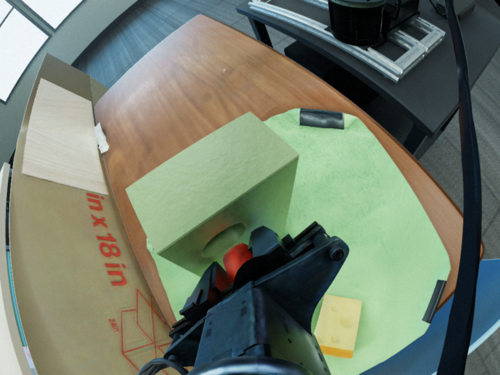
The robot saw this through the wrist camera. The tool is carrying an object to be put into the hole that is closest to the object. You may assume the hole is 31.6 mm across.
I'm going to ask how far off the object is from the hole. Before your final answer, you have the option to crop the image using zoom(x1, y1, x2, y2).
zoom(160, 190, 260, 290)
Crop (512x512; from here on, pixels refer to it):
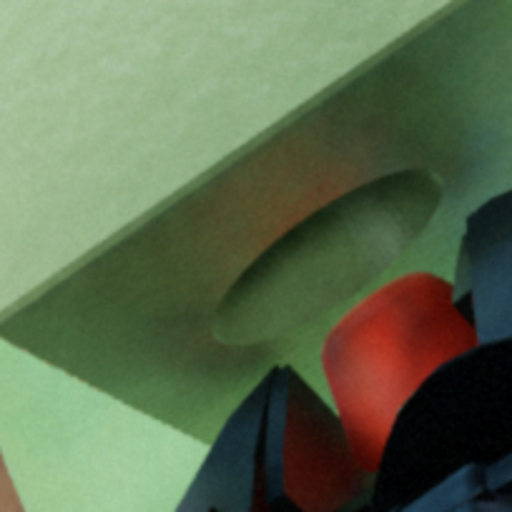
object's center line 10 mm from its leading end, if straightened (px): (412, 364)
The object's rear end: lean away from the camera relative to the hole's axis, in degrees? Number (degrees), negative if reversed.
14
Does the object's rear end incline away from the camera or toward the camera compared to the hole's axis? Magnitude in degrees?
away, 14°
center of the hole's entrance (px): (330, 261)
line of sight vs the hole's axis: 71°
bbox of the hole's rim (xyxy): [212, 169, 442, 345]
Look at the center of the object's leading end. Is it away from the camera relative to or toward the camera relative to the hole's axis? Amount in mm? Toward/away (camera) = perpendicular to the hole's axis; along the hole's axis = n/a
away, 9.6 mm
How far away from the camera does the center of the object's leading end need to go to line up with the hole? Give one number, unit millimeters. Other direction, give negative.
-9.6
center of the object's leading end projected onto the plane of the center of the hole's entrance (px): (348, 280)
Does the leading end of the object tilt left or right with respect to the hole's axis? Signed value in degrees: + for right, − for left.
-1
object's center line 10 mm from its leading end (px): (415, 364)
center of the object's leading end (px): (363, 299)
